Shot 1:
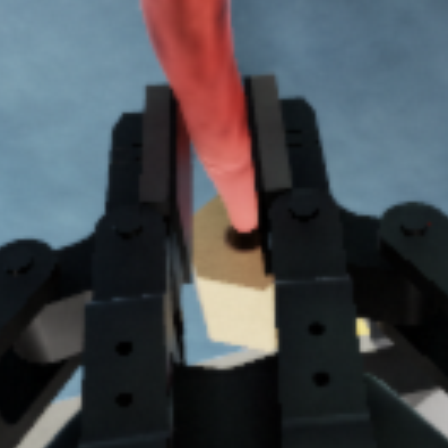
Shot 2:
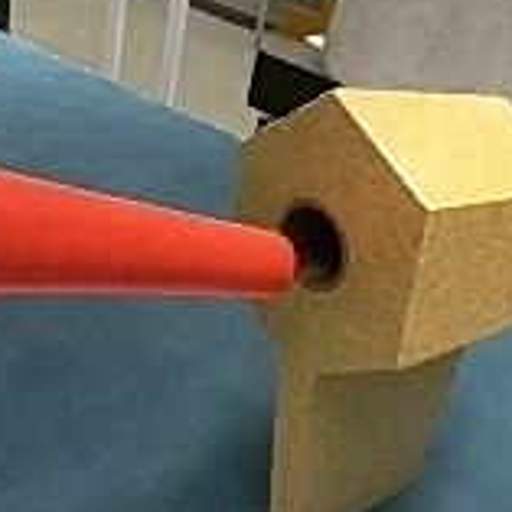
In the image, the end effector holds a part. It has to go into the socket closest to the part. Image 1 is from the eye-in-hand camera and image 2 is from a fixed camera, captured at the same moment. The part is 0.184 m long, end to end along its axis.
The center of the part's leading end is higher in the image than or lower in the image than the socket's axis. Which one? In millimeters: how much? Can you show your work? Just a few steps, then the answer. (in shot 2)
Leading end at [271, 265], socket at [311, 245]
Gap along the axis ≈ 6.1 mm
Pushed straight in, it lands at [307, 258]
Its miss has a component of 11.7 px down in the image
Scale that way ≈ 7.78 px/mm
Offset = 11.7 / 7.78 = 1.5 mm
=> 1.5 mm lower
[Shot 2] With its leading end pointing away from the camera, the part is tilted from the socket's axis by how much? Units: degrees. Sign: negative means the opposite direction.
10
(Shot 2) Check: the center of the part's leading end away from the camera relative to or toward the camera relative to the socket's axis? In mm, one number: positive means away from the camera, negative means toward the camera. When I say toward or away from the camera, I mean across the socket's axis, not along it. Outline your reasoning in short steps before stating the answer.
Shot 2: leading end at [271, 265], socket at [311, 245]
Shot 1: leading end at [244, 218], socket at [246, 235]
Let g be the gap along the axis, d the offset away from shot 2's camera, and s the offset downward in shot 2
s ≈ 1.5 mm
In shot 2 it looks 5.2 mm out along the axis: 0.74 g + 0.67 d - 0.01 s = 5.2
In shot 1 it looks 0.0 mm across the axis (right is positive): 0.81 d - 0.58 s = 0.0
Solving: g = 6.1 mm, d = 1.1 mm
=> 1.1
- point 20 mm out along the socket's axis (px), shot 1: [242, 195]
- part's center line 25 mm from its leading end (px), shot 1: [239, 187]
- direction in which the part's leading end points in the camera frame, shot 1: [-0.02, 0.25, 0.97]
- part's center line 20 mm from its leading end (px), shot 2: [133, 247]
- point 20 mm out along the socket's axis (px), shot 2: [174, 269]
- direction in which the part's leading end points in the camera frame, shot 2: [0.62, 0.06, 0.78]
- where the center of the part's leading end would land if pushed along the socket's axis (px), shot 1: [246, 230]
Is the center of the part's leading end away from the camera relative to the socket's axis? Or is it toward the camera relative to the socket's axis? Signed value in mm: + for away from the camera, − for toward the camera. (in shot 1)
1.8
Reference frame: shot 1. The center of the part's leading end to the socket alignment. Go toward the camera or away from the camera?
toward
